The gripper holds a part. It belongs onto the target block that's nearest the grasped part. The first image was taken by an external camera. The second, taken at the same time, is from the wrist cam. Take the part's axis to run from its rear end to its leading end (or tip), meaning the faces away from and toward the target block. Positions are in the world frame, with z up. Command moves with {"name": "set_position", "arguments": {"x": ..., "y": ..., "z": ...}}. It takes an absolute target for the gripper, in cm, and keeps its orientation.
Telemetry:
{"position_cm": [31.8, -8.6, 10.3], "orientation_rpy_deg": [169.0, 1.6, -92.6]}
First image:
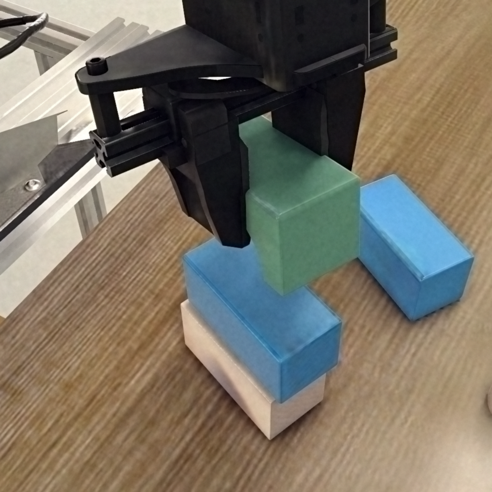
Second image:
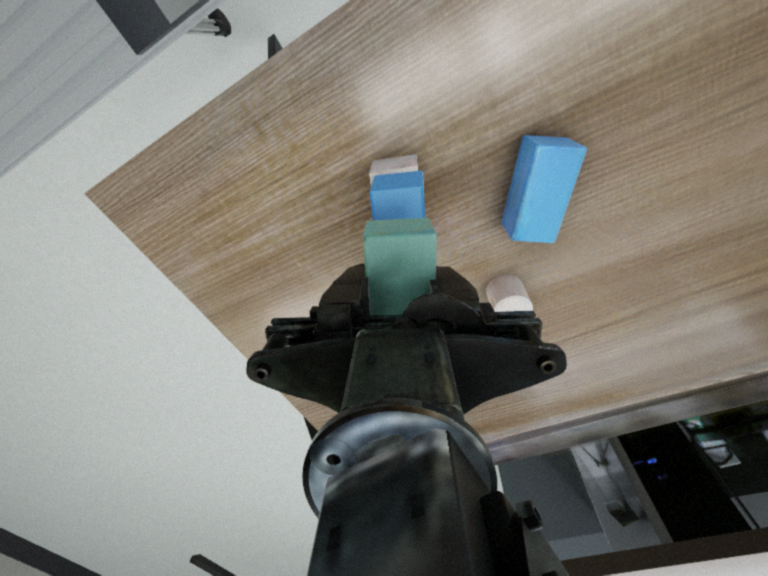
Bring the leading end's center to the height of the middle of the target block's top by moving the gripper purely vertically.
{"name": "set_position", "arguments": {"x": 31.8, "y": -8.6, "z": 6.9}}
